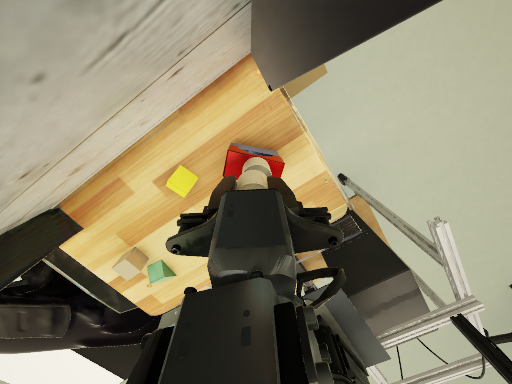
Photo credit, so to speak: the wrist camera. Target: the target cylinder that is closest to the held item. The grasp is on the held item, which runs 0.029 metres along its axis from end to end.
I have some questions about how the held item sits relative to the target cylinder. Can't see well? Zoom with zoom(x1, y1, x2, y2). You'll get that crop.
zoom(210, 130, 310, 230)
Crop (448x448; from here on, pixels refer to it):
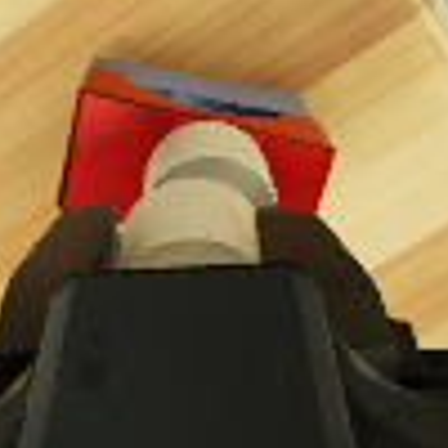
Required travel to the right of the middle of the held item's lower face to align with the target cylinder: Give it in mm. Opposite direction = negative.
3.8
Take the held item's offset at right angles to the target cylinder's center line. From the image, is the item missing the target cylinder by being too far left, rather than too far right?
Yes
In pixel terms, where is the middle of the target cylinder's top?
(211, 223)
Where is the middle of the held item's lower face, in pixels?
(193, 245)
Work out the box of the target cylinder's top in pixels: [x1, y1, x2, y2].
[140, 155, 281, 287]
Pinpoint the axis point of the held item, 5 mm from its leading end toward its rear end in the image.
(193, 255)
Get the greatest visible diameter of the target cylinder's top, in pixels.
140 px
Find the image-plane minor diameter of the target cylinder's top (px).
131 px
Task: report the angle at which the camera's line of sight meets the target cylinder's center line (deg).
20°
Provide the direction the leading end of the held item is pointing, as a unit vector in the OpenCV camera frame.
[-0.02, -0.43, 0.90]
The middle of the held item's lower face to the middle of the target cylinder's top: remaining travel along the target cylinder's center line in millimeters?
Can't tell exactly at this size: probably 0 to 20 mm. A closer look would settle it.
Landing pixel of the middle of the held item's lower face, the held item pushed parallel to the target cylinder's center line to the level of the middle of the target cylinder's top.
(193, 233)
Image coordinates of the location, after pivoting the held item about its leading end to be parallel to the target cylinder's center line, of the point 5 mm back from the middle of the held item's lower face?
(194, 255)
